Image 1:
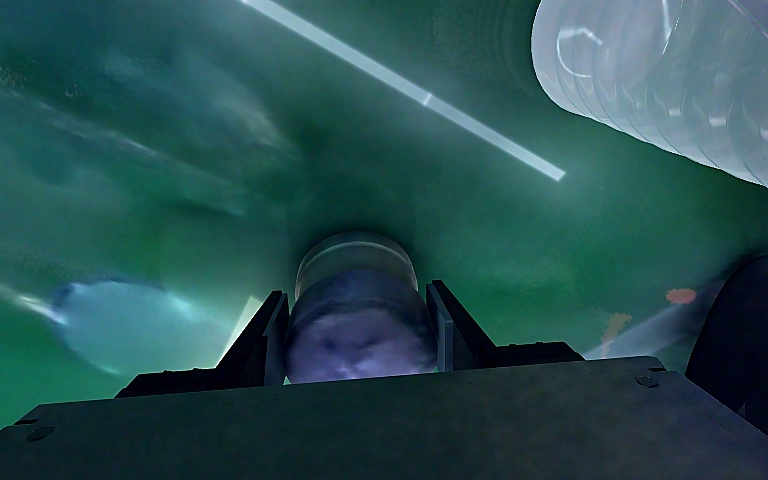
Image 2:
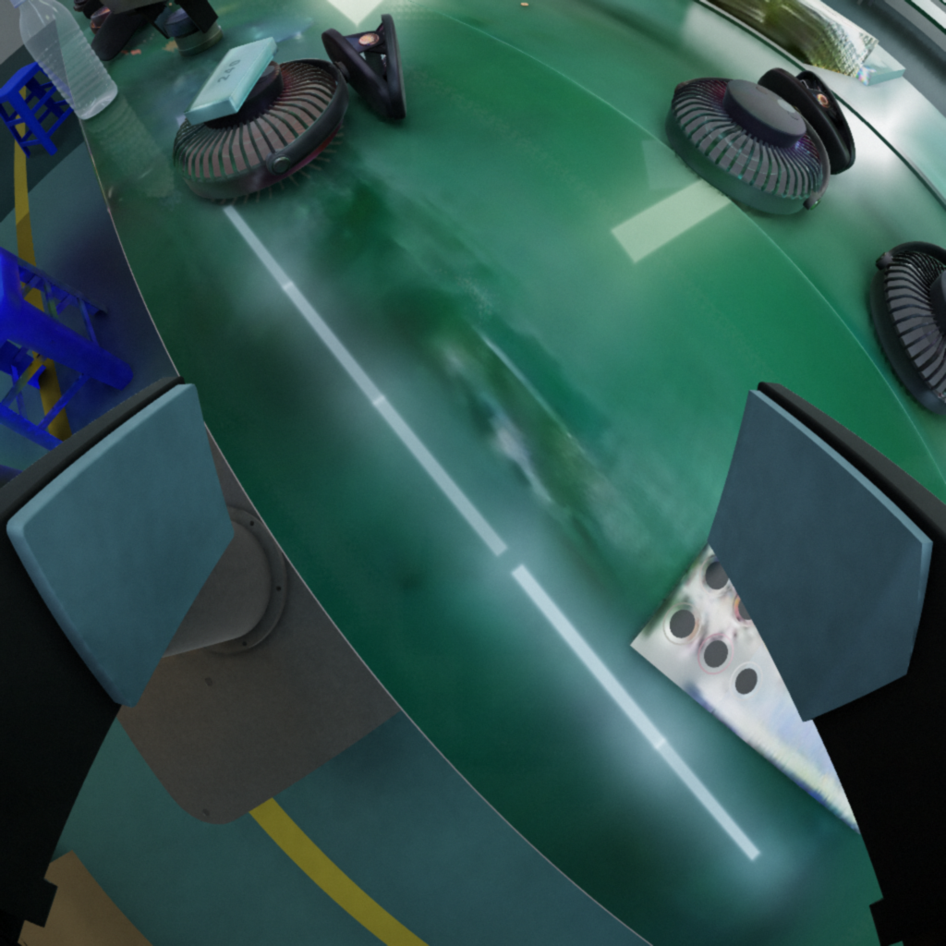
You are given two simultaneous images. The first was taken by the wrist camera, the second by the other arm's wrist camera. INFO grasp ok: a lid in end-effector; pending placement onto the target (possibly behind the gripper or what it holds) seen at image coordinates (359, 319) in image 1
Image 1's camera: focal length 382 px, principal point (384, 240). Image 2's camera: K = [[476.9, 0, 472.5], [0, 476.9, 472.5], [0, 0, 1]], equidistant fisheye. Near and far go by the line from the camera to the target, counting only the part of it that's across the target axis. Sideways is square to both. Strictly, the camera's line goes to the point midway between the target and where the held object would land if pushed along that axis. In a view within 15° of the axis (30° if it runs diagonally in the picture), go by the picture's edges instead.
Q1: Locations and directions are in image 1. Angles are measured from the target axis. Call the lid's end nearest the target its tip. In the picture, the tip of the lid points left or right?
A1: right

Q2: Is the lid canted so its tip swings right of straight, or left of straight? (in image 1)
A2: Right

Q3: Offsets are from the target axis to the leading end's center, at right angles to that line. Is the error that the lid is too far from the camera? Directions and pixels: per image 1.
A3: No

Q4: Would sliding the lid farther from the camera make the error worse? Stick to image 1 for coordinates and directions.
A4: No
